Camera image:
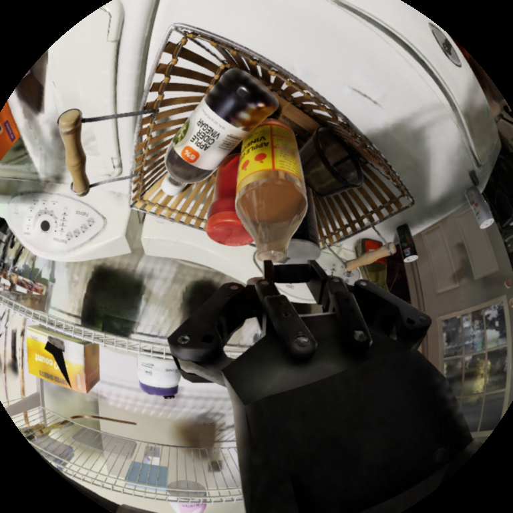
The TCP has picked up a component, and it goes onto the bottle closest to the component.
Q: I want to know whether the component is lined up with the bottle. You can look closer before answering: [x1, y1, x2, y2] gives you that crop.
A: [240, 200, 370, 330]
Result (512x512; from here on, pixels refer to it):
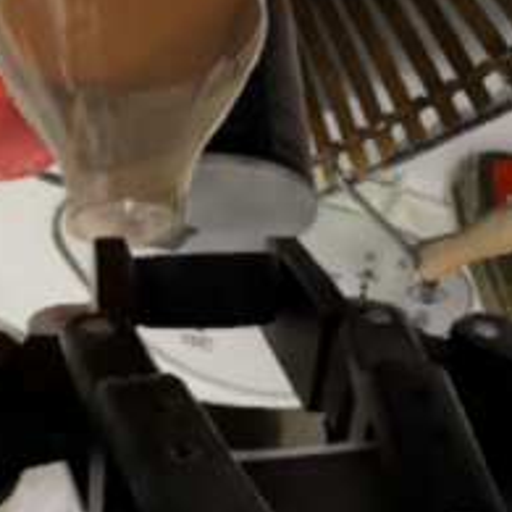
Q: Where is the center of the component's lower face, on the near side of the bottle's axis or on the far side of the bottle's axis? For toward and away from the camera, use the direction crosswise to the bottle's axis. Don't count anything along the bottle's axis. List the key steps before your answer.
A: Leading end at (202, 255), bottle at (126, 226)
Gap along the axis ≈ 8.3 mm
Pushed straight on, it lands at (201, 217)
Its miss has a component of 8.1 px to the near side
Scale that way ≈ 1.97 px/mm
Offset = 8.1 / 1.97 = 4.1 mm
Final answer: Near side
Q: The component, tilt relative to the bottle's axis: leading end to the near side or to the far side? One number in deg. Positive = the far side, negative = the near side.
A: -20
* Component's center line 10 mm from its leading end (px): (203, 304)
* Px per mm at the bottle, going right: 4.7
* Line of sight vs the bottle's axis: 66°
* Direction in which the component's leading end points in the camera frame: [-0.02, -1.00, 0.07]
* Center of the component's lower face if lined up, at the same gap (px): (126, 262)
